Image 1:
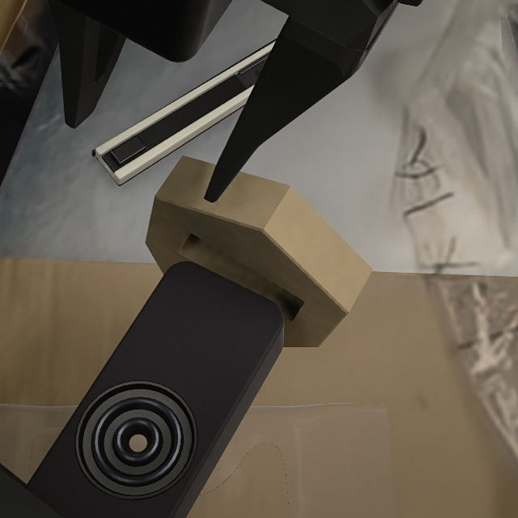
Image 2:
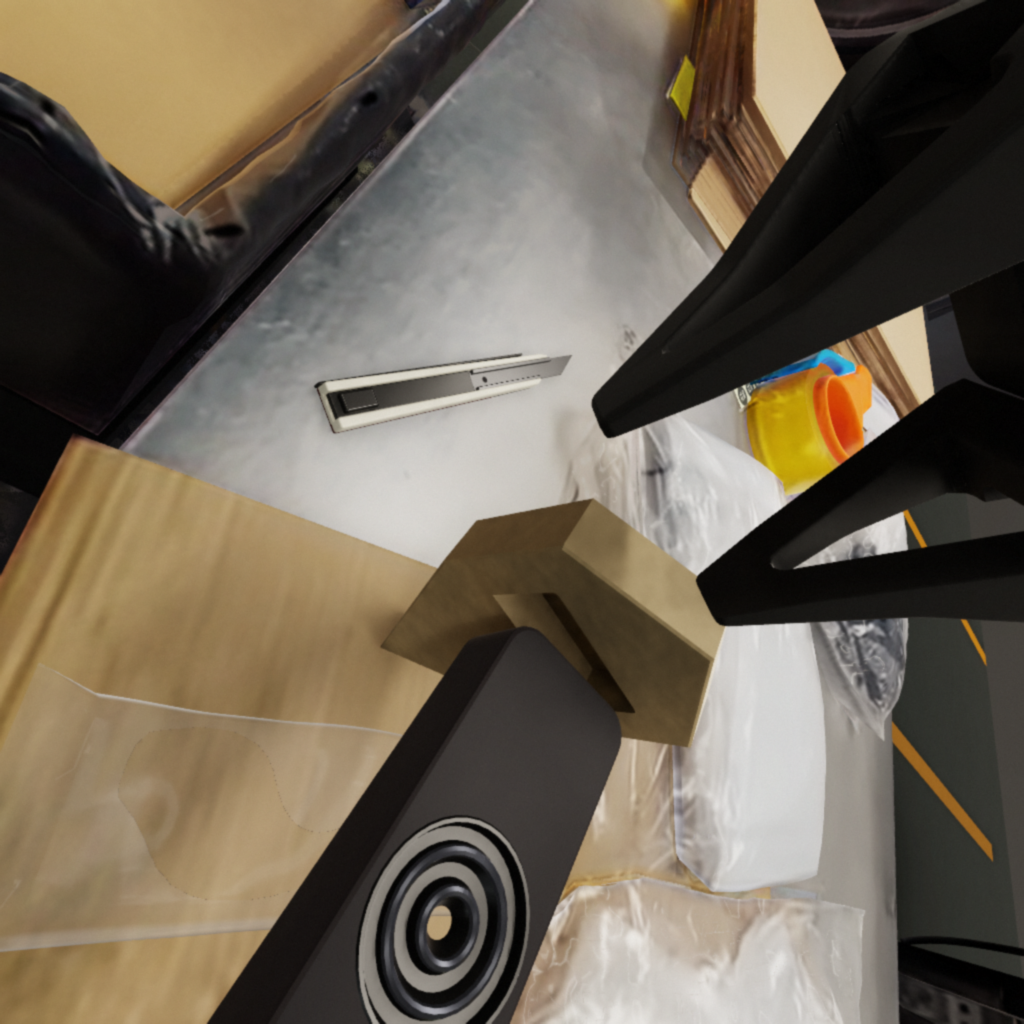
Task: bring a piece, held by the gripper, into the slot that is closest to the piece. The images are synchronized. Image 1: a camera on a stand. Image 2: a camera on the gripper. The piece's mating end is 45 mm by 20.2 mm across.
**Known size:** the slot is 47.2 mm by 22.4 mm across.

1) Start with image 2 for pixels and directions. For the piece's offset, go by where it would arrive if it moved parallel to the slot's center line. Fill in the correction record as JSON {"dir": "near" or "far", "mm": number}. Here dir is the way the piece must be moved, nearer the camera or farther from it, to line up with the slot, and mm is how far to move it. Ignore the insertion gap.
{"dir": "near", "mm": 2}
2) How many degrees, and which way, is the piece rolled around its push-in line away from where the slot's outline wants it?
12° counterclockwise.
